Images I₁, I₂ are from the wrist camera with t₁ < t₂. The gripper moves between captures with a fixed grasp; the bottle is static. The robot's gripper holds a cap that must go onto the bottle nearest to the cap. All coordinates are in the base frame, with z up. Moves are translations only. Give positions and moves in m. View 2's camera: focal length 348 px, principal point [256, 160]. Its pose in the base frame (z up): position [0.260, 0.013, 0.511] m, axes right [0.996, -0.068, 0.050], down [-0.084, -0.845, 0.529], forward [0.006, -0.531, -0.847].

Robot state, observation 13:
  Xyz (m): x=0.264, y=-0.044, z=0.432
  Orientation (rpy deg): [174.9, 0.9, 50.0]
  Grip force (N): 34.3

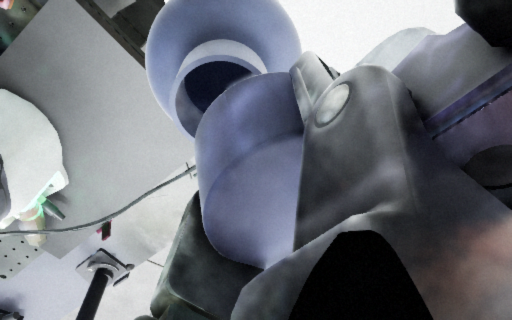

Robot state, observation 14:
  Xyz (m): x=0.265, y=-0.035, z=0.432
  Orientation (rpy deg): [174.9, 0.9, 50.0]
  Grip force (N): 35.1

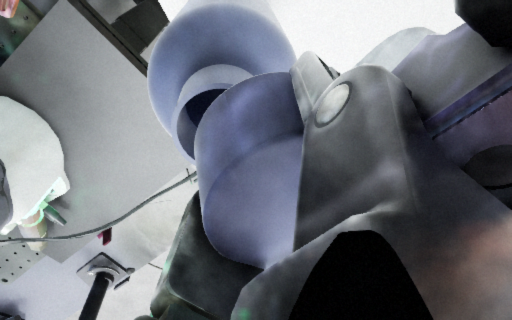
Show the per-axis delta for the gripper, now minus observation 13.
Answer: x=0.001, y=0.009, z=0.000
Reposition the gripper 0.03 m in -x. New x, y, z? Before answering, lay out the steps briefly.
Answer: Now at x=0.265, y=-0.035, z=0.432
Move by x=-0.030, y=0.000, z=0.000
x: 0.265 - 0.030 = 0.235
y: -0.035 + 0.000 = -0.035
z: 0.432 + 0.000 = 0.432
Final answer: x=0.235, y=-0.035, z=0.432
